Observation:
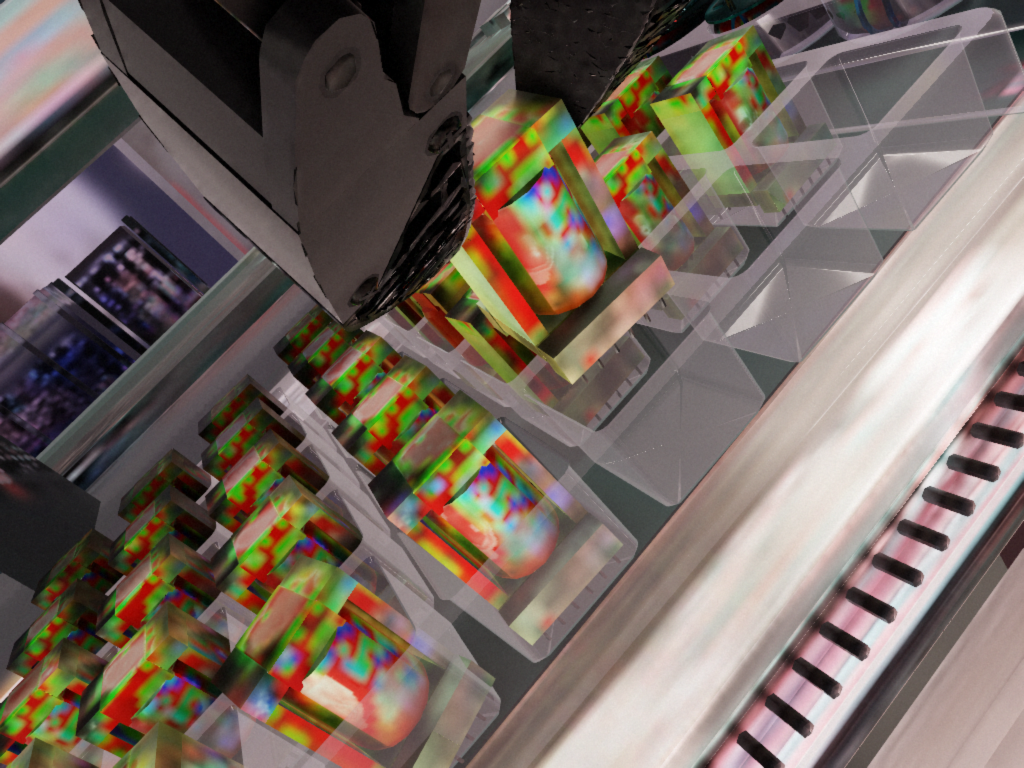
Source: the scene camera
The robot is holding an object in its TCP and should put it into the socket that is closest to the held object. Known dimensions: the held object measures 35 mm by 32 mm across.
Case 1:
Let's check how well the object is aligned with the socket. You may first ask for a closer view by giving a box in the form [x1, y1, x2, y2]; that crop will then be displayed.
[330, 60, 740, 470]
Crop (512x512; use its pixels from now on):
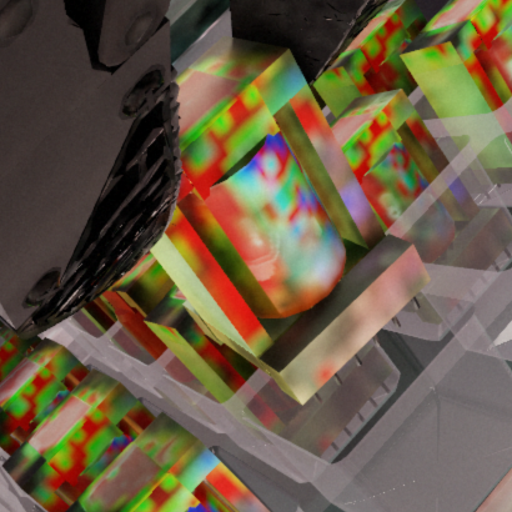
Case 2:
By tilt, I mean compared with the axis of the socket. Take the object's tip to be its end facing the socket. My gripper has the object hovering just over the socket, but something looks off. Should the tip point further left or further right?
Further right.
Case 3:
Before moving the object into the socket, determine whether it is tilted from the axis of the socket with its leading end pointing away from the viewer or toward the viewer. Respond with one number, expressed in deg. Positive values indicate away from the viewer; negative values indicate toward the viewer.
13
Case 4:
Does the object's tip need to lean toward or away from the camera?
It needs to lean toward the camera.
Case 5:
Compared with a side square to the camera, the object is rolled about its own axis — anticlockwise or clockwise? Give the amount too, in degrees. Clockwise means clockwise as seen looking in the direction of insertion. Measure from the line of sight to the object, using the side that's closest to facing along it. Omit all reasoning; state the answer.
17° anticlockwise
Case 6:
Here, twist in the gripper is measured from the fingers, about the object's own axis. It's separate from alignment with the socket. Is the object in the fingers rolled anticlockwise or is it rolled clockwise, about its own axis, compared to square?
clockwise
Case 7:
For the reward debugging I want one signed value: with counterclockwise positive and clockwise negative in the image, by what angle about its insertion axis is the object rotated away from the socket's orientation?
-4°
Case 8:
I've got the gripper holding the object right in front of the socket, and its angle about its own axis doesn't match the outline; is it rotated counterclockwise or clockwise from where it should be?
It's rotated 4° clockwise from where it should be.
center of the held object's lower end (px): (321, 326)
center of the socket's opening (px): (349, 364)
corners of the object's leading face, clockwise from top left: (232, 343), (321, 258), (421, 306), (320, 405)
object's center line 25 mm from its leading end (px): (261, 233)
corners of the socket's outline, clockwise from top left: (360, 282), (481, 304), (335, 468), (237, 415)
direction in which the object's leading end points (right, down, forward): [0.49, 0.59, 0.64]
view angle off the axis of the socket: 60°
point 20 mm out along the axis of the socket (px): (291, 293)
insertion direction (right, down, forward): [0.61, 0.65, 0.45]
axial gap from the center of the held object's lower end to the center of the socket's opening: 10.6 mm
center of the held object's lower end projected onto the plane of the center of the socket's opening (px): (351, 363)
